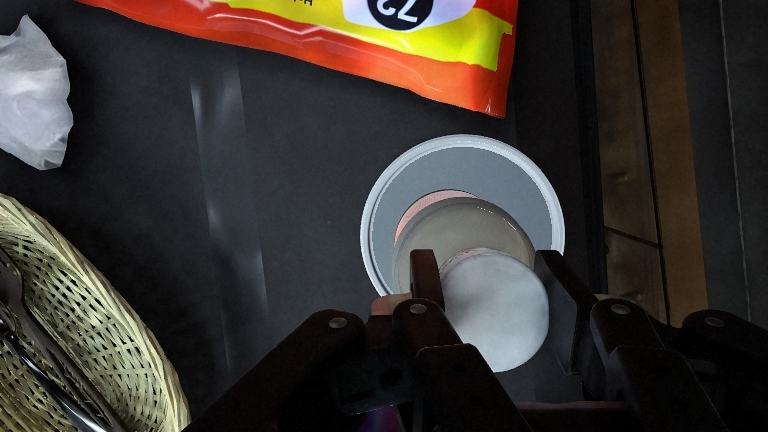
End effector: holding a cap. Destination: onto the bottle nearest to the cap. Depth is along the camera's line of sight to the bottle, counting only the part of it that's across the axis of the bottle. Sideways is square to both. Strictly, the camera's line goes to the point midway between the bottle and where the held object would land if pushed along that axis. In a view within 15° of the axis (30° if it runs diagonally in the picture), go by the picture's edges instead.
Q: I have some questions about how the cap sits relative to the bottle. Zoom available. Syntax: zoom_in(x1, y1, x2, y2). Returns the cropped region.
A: zoom_in(400, 160, 640, 400)
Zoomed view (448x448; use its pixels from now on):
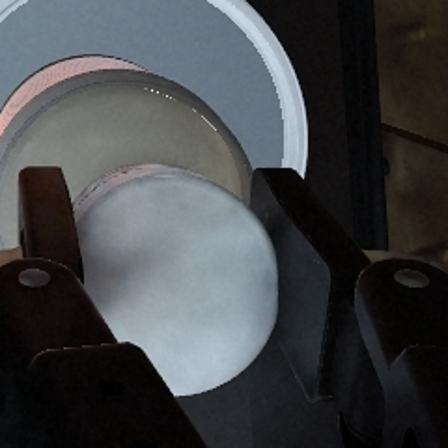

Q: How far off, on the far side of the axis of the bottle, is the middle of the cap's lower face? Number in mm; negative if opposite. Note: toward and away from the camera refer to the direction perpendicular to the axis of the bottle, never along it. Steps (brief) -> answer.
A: Leading end at (161, 274), bottle at (155, 263)
Gap along the axis ≈ 15.1 mm
Pushed straight on, it lands at (148, 251)
Its miss has a component of 14.5 px to the near side
Scale that way ≈ 5.46 px/mm
Offset = 14.5 / 5.46 = 2.7 mm
=> -2.7
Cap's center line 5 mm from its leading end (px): (166, 280)
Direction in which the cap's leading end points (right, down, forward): [0.05, -0.03, 1.00]
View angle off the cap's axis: 14 deg
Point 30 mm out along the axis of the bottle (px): (186, 316)
